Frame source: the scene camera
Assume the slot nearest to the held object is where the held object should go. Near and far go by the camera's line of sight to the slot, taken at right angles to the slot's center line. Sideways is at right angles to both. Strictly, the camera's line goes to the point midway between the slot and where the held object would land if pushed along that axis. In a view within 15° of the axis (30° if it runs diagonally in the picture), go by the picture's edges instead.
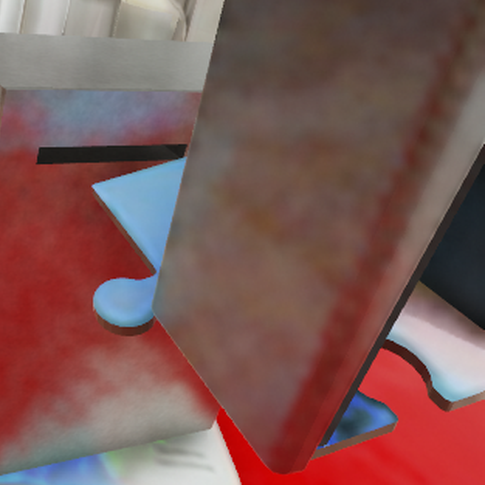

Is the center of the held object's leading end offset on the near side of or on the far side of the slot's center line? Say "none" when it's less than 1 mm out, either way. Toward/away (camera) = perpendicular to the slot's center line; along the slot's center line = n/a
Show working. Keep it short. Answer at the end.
Leading end at (167, 163), slot at (114, 153)
Gap along the axis ≈ 7.4 mm
Pushed straight in, it lands at (145, 145)
Its miss has a component of 16.7 px to the far side
Scale that way ≈ 4.04 px/mm
Offset = 16.7 / 4.04 = 4.1 mm
Final answer: far side
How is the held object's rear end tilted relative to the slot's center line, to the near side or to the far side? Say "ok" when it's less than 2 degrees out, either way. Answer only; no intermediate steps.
ok
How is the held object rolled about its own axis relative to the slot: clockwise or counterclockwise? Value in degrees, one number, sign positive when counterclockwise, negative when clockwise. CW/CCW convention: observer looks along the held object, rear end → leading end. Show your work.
Across its leading end, its midline runs from (90, 183) to (241, 144)
Matched to the slot, that would run from (92, 164) to (236, 163)
So it's rolled about 16° counterclockwise
Final answer: 16
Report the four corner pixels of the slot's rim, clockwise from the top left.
(39, 147), (187, 144), (182, 159), (36, 164)
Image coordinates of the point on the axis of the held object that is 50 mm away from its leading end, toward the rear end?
(415, 418)
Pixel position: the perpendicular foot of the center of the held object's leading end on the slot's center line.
(135, 172)
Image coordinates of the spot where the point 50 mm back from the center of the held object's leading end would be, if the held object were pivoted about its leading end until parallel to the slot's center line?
(449, 394)
